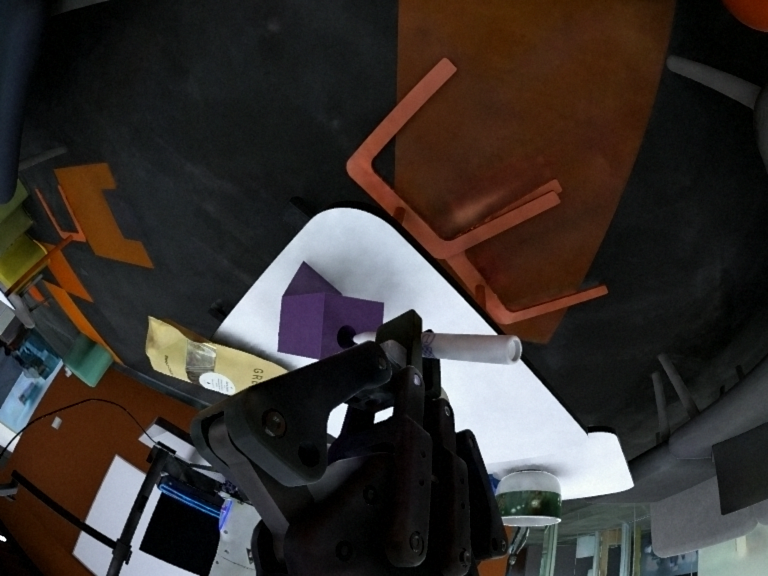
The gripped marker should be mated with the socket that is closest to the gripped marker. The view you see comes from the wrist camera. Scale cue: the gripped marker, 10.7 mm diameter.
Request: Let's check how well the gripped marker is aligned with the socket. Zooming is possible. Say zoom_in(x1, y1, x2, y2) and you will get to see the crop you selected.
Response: zoom_in(300, 300, 400, 400)
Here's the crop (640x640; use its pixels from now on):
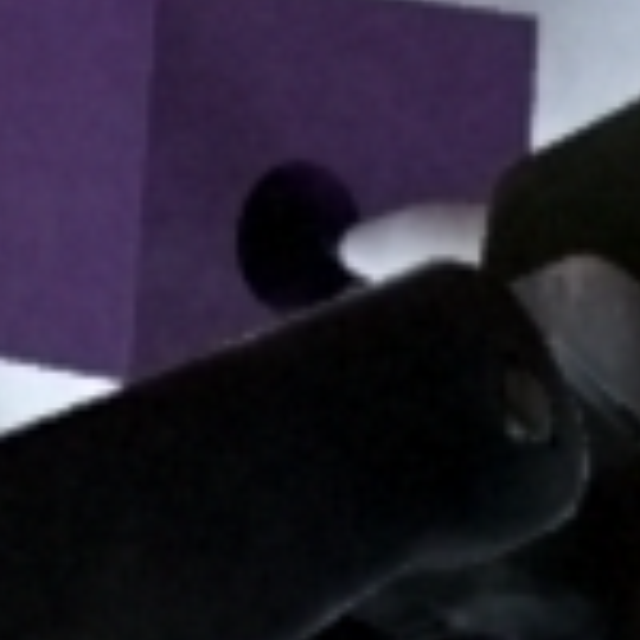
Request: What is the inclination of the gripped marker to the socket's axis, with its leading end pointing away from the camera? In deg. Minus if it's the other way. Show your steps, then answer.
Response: If it were straight, the gripped marker would be seen about 38° from end-on
It's seen about 31° from end-on
Its back end leans 38 - 31 = 7° toward the camera, so its leading end points away from the camera
Final answer: 7
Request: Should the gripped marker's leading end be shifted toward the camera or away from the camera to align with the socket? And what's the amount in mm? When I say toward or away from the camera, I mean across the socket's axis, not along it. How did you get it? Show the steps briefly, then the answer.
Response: Leading end at (320, 243), socket at (300, 239)
Gap along the axis ≈ 3.0 mm
Pushed straight in, it lands at (299, 242)
Its miss has a component of 0.6 px toward the camera
Scale that way ≈ 8.58 px/mm
Offset = 0.6 / 8.58 = 0.1 mm
Final answer: 0.1 mm away
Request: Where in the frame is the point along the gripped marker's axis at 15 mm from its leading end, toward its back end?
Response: (410, 252)
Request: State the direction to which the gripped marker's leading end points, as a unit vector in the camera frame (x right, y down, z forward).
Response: [-0.59, 0.07, 0.80]
